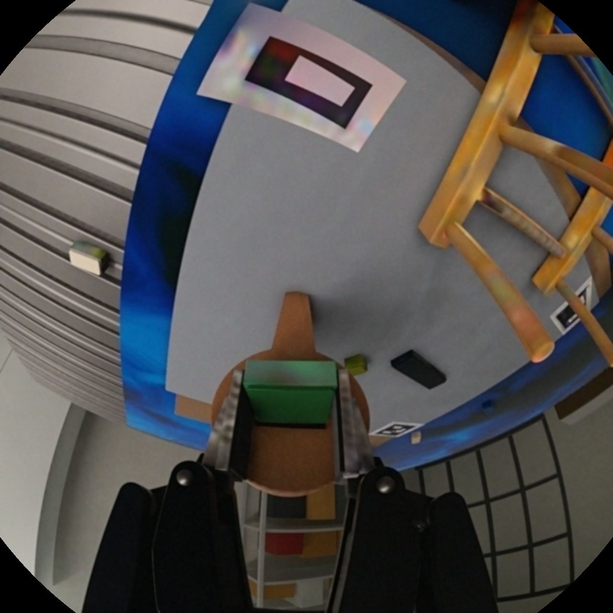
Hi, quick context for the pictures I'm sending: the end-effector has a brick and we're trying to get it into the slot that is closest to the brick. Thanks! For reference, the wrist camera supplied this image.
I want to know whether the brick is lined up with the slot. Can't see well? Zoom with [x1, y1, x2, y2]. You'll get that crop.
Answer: [210, 330, 350, 470]
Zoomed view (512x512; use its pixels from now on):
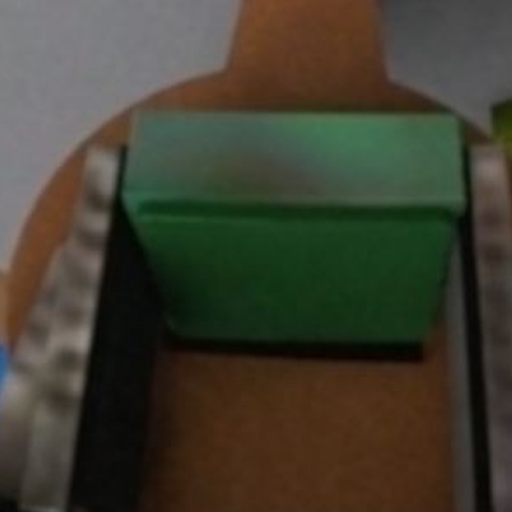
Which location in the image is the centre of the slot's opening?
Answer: [296, 300]
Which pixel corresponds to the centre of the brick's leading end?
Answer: [302, 302]
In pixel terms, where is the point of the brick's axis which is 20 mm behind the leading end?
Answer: [297, 224]
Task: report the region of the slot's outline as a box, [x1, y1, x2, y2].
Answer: [146, 235, 441, 363]
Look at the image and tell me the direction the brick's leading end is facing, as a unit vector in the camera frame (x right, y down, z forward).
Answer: [-0.02, 0.73, 0.68]
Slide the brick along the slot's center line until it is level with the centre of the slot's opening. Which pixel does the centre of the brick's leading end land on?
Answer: [300, 314]
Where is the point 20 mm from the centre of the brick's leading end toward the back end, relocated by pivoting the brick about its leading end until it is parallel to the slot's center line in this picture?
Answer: [309, 231]
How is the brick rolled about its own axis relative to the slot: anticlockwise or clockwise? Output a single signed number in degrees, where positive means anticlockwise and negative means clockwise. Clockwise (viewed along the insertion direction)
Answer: 1
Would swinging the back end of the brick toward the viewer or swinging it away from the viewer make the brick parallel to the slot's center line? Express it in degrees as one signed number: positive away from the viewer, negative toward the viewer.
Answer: -2
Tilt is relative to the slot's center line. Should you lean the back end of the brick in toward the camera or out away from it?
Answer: toward
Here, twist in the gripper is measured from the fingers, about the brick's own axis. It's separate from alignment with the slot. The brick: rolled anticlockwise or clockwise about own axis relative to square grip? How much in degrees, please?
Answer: 1° anticlockwise
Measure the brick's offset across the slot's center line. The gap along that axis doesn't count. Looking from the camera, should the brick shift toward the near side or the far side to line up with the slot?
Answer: Far side
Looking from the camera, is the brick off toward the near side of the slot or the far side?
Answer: Near side
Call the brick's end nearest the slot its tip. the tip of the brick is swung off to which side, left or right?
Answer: right
